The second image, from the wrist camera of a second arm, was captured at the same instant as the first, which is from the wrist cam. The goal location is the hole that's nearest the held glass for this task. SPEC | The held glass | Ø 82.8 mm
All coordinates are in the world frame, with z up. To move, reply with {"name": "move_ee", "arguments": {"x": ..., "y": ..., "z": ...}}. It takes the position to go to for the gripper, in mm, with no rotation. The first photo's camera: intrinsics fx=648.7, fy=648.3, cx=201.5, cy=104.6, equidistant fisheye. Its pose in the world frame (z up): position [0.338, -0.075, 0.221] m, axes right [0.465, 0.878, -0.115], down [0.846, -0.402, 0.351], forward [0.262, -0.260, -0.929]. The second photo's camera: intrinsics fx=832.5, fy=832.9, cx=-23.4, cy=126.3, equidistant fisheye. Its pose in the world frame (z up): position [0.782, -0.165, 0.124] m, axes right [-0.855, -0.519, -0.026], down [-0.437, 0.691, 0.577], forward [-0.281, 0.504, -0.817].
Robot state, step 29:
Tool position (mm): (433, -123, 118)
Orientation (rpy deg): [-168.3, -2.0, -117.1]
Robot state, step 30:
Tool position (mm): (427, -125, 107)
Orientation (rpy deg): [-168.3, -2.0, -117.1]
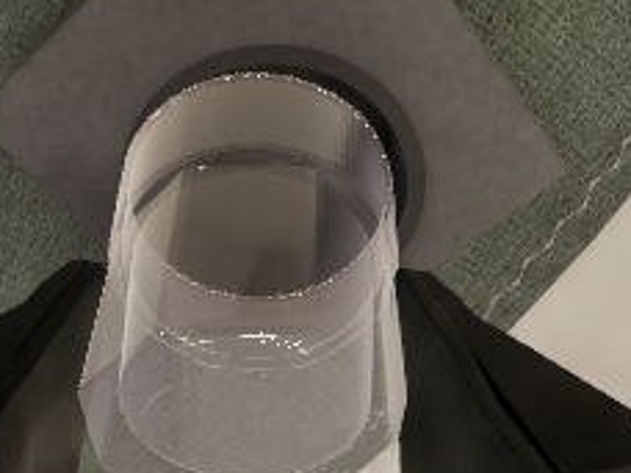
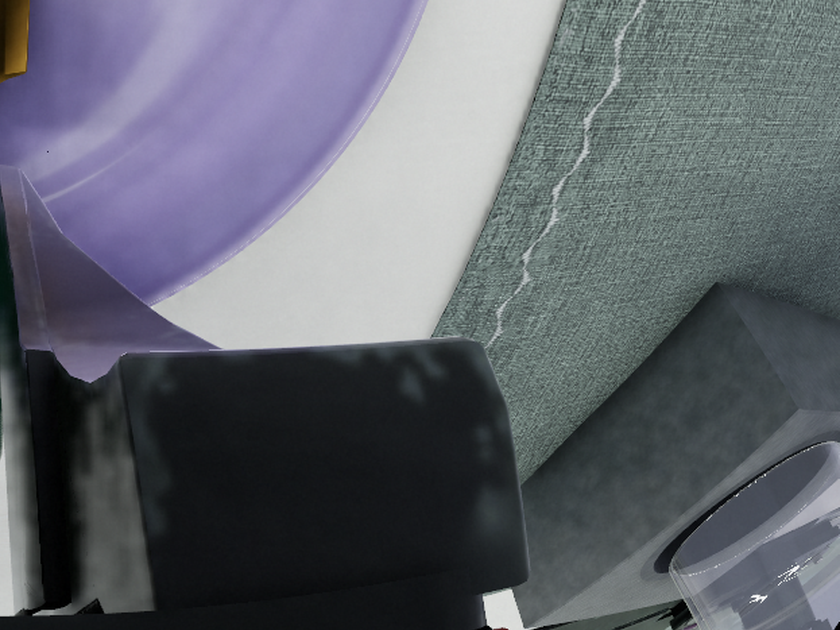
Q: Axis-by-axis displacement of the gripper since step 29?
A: (-6, -2, -11)
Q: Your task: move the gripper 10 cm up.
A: {"name": "move_ee", "arguments": {"x": 427, "y": -125, "z": 207}}
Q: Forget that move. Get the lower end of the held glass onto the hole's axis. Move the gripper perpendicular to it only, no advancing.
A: {"name": "move_ee", "arguments": {"x": 429, "y": -121, "z": 107}}
